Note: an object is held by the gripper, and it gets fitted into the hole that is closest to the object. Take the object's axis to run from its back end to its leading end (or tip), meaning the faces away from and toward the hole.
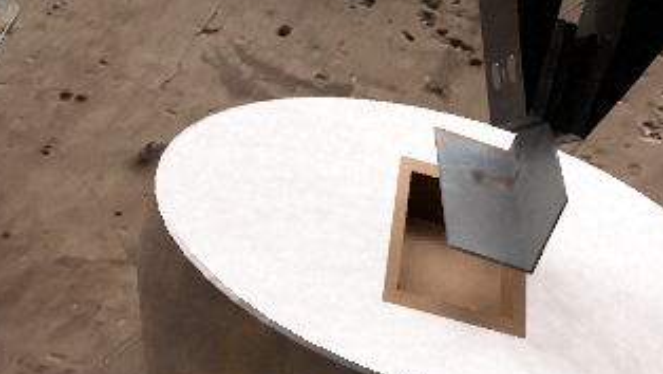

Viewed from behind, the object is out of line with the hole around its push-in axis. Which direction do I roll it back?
Clockwise
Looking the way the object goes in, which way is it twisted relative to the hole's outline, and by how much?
Counterclockwise, 7°
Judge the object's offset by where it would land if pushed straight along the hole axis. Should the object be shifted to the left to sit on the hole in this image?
Yes
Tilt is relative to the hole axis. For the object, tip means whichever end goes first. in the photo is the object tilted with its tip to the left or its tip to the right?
left
